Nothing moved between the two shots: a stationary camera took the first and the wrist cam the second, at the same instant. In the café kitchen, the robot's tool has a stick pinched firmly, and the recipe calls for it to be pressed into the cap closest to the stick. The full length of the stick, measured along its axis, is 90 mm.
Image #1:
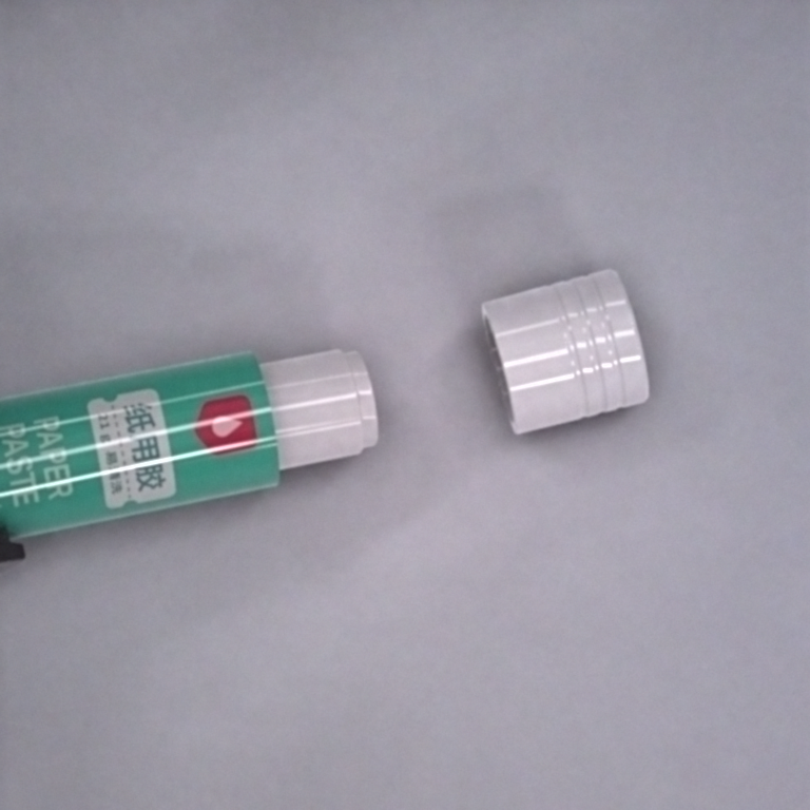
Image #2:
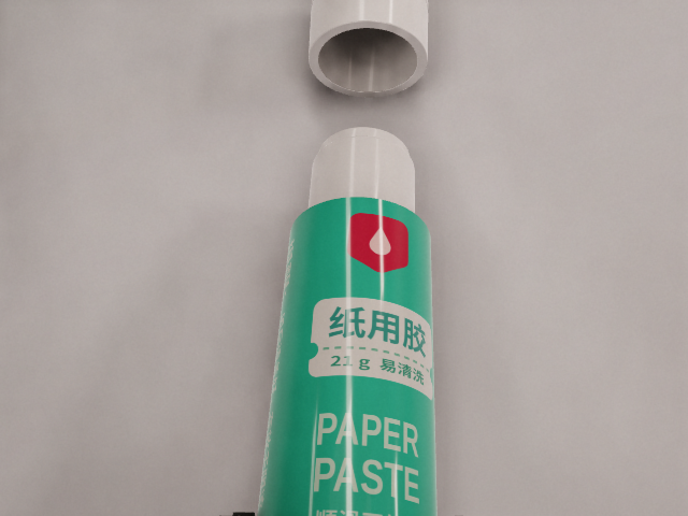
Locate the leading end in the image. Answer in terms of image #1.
(365, 398)
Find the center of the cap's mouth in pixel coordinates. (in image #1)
(498, 368)
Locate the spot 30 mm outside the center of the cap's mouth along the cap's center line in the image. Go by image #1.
(342, 409)
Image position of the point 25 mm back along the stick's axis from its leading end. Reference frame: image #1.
(232, 424)
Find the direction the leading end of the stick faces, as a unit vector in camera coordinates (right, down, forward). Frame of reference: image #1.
[0.96, -0.19, 0.20]
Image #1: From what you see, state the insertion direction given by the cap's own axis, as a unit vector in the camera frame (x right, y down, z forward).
[0.97, -0.25, 0.02]
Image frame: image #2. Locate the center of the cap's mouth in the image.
(367, 62)
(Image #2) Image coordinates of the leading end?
(363, 158)
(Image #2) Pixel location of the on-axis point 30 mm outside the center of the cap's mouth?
(363, 188)
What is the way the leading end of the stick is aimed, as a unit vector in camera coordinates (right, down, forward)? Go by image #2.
[0.05, -0.83, 0.55]
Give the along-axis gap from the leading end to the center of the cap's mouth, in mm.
25.3
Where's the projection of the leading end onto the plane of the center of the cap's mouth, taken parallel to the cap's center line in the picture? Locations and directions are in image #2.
(367, 52)
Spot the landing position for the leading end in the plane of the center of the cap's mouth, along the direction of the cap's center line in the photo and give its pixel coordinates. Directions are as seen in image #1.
(498, 363)
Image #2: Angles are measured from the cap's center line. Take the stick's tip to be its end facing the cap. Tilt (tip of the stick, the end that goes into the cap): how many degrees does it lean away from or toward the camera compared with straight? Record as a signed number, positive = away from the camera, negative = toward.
11°
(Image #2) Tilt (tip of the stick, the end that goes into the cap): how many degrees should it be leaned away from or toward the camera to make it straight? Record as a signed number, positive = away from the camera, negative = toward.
-11°
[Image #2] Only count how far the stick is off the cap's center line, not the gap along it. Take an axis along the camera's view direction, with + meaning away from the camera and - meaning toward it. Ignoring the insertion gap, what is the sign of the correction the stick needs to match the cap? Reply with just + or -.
+
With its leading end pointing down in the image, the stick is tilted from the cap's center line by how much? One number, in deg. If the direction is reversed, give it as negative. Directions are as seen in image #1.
3
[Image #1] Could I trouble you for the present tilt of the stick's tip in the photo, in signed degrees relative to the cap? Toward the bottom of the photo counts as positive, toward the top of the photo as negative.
+3°
